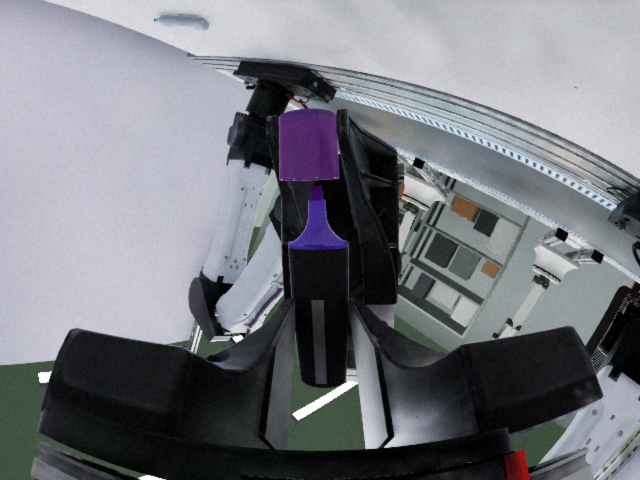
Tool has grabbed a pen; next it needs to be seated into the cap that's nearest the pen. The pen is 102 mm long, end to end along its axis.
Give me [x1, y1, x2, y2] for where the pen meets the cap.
[250, 140, 380, 270]
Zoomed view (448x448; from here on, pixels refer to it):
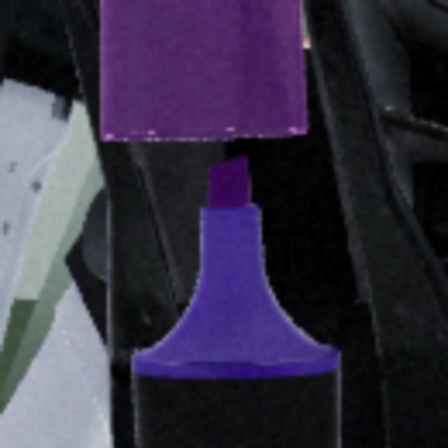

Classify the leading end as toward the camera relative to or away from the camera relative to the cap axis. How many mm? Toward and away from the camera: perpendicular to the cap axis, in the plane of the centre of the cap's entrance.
Hard to tell from this view: somewhere between 19.0 mm toward and 6.0 mm away. I'd look again from closer, or from another side.

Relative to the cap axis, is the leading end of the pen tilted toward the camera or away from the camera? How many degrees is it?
Toward, 2°

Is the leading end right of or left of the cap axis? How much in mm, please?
Right, 3.1 mm

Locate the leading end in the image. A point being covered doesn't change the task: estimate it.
x=228, y=155

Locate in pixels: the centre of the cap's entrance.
x=204, y=134

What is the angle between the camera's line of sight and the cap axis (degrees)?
86°

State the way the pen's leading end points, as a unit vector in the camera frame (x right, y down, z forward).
[-0.03, -0.99, -0.16]

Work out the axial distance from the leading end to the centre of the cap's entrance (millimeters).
2.9 mm

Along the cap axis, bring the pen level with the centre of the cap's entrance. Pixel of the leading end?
x=228, y=133

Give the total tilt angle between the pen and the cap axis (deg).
2°

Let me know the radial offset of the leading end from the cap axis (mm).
3.1 mm
